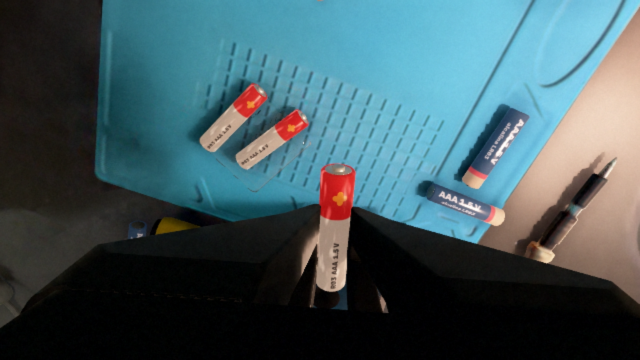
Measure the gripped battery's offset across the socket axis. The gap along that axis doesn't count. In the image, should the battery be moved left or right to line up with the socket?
Left
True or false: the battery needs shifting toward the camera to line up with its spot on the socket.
False
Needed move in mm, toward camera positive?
-5 mm
